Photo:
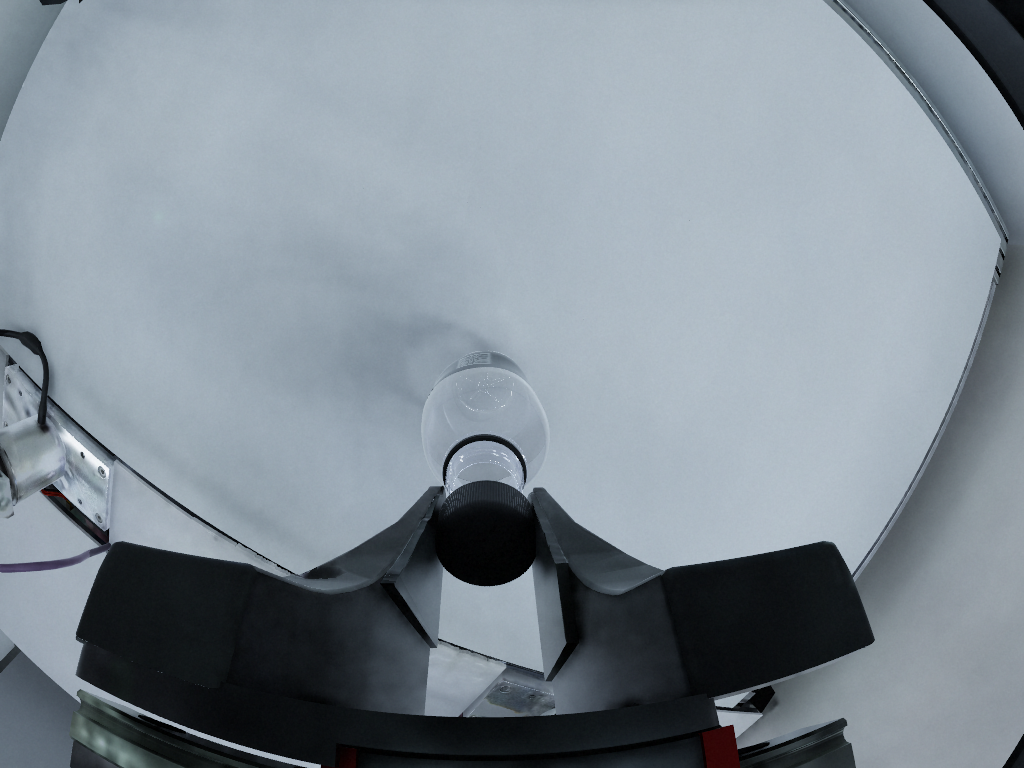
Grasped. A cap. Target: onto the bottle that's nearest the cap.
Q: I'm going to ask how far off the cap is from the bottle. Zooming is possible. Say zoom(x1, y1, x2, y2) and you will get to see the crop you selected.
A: zoom(400, 440, 570, 610)
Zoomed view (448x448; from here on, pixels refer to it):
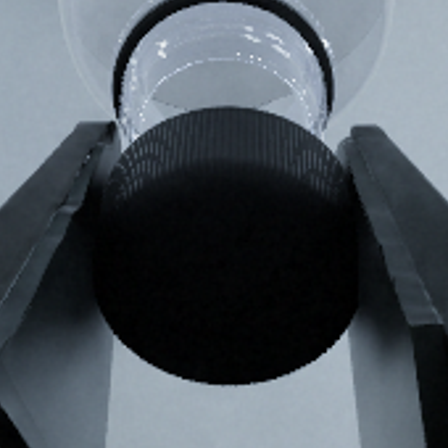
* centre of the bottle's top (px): (224, 139)

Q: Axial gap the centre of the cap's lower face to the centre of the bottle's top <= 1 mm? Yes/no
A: no
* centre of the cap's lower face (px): (228, 219)
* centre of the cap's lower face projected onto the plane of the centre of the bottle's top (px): (227, 161)

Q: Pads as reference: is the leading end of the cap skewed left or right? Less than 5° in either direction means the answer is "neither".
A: neither
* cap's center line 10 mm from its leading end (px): (228, 265)
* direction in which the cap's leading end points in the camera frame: [-0.04, -0.23, 0.97]
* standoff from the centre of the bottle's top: 14.4 mm
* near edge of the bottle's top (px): (222, 49)

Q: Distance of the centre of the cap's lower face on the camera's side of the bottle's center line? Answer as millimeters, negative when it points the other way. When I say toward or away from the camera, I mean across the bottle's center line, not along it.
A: -3.2

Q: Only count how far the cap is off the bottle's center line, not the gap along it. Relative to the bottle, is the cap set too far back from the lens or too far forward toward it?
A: Too far back from the lens, 3.2 mm.
